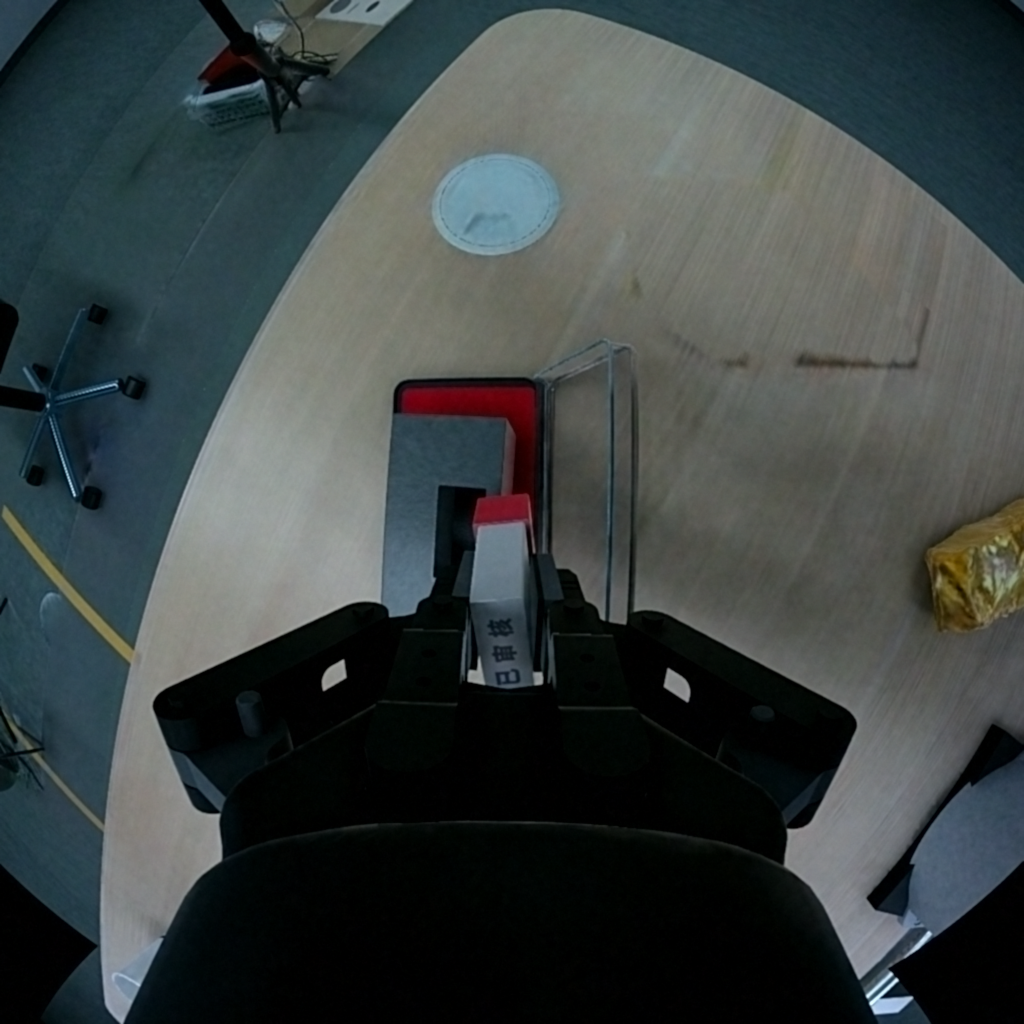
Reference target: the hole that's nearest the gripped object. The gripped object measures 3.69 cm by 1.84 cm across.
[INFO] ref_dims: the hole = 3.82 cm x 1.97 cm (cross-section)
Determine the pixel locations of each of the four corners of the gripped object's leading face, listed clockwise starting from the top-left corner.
(477, 498), (528, 492), (538, 581), (490, 585)
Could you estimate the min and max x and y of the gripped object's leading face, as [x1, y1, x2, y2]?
[477, 492, 538, 585]
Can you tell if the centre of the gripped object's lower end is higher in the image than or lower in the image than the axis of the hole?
lower
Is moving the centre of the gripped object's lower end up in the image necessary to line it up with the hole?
yes
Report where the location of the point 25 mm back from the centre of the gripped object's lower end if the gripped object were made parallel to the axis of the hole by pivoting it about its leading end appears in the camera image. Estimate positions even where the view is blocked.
(502, 547)
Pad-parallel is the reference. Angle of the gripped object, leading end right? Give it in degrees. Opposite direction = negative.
1
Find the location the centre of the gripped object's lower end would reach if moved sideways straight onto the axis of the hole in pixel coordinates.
(451, 536)
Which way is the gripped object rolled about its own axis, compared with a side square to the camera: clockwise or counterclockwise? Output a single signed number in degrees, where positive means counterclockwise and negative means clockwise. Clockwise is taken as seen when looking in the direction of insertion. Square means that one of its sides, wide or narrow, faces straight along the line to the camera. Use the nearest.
9
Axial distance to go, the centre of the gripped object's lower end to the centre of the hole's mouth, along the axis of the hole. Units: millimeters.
Can't tell exactly from nearly end-on: probably 4 to 25 mm. A look from the side would help.
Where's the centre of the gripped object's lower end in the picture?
(508, 541)
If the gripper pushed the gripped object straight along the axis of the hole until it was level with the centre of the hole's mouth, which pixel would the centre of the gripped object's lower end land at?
(512, 538)
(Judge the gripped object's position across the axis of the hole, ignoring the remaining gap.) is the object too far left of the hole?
no
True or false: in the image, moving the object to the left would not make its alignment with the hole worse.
True
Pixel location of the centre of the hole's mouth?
(459, 533)
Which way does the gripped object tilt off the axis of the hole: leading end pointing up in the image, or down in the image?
up
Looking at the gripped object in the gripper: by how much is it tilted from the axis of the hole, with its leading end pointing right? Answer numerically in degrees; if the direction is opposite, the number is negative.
-3
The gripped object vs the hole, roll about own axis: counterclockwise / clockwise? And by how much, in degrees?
9° counterclockwise
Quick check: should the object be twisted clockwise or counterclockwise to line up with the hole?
clockwise
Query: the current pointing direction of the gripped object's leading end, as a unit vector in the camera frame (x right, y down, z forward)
[0.01, -0.40, 0.91]
